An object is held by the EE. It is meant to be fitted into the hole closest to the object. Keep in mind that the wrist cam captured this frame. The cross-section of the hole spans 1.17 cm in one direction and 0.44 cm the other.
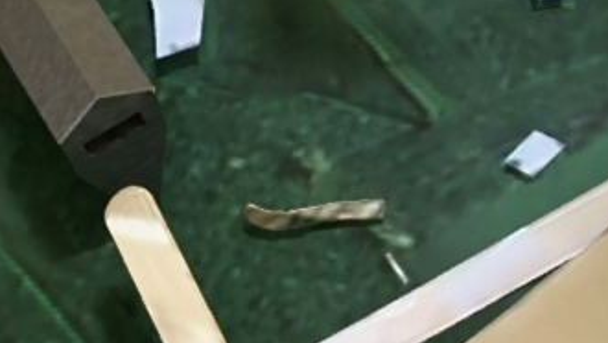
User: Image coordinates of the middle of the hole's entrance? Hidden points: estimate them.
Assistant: (115, 134)
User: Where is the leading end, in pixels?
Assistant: (121, 194)
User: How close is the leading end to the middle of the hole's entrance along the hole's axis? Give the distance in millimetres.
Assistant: 10.4 mm
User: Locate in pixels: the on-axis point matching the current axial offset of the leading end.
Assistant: (143, 178)
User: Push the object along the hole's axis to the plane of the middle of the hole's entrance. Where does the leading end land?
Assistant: (94, 150)
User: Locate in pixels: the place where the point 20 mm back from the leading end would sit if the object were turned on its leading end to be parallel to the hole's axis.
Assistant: (177, 283)
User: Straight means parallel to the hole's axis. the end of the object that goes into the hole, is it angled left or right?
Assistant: right
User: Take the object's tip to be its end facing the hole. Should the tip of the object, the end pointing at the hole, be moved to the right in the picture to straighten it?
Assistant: No
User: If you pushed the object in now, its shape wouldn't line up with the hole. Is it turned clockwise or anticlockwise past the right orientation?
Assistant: It's turned anticlockwise past it.
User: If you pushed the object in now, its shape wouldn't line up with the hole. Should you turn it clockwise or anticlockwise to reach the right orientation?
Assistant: Turn it clockwise.
